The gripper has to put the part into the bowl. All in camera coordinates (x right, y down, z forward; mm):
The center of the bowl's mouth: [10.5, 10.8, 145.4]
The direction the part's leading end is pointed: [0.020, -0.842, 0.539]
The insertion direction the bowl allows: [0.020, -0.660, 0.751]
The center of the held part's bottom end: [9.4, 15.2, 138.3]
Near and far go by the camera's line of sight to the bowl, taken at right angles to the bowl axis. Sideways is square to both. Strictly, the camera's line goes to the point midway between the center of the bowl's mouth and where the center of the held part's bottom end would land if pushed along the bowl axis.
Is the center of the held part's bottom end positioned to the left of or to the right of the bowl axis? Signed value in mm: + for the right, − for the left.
-1

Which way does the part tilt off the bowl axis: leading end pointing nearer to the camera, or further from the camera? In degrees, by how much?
16° nearer

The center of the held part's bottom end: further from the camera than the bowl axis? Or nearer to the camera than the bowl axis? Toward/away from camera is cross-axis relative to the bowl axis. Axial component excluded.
Nearer

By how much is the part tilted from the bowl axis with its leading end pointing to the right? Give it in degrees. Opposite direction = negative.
1
